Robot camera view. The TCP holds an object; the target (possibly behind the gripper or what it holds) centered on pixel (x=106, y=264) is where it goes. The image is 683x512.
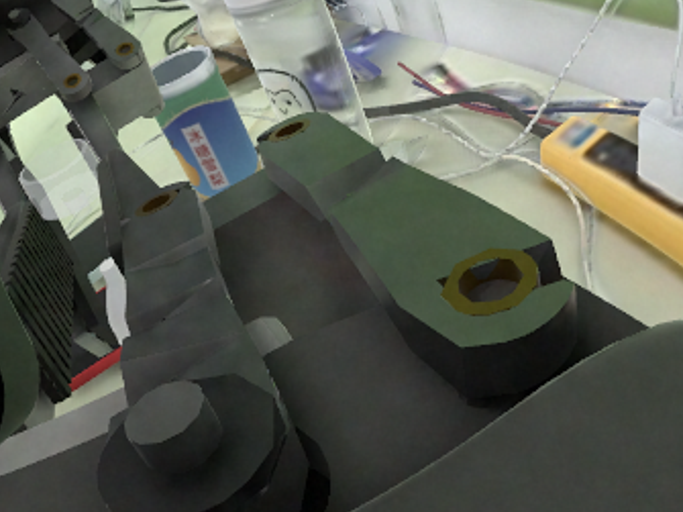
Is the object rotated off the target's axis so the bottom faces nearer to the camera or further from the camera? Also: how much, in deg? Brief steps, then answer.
If it were straight, the object would be seen about 64° from end-on
It's seen about 63° from end-on
Its back end leans 64 - 63 = 1° nearer to the camera, so its bottom points further from the camera
Answer: 1° further
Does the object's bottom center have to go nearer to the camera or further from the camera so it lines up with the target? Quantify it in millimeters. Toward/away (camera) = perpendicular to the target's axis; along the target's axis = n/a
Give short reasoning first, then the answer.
Bottom at (82, 212), target at (106, 264)
Gap along the axis ≈ 13.4 mm
Pushed straight on, it lands at (107, 249)
Its miss has a component of 12.1 px further from the camera
Scale that way ≈ 1.96 px/mm
Offset = 12.1 / 1.96 = 6.2 mm
Answer: 6.2 mm nearer
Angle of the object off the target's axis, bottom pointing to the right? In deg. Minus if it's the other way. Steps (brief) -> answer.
Bottom at (82, 212)
10 mm back along its center line: (65, 182)
If it were straight, that would be at (62, 183)
The difference has a component of 2.4 px to the right
At about 3.97 px/mm, that's 2.4 / 3.97 = 0.6 mm
Its back end leans asin(0.6 / 10) = 3° that way, so its bottom points to the left
Answer: -3
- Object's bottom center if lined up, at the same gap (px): (81, 227)
